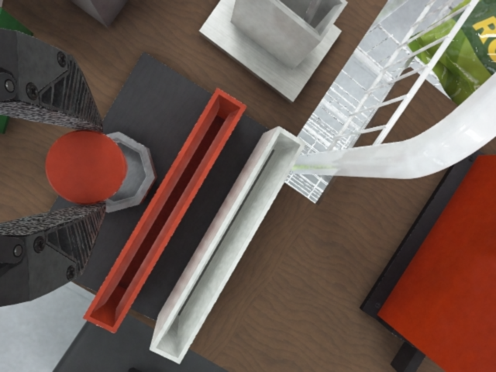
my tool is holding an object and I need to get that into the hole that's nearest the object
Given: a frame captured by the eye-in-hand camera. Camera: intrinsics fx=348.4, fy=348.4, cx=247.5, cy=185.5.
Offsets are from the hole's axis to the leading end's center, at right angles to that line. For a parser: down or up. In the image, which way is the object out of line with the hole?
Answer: up

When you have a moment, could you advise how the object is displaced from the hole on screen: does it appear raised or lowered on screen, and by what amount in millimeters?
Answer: Raised, 3.9 mm

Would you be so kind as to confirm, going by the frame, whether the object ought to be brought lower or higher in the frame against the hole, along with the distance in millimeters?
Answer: Lower, 3.9 mm
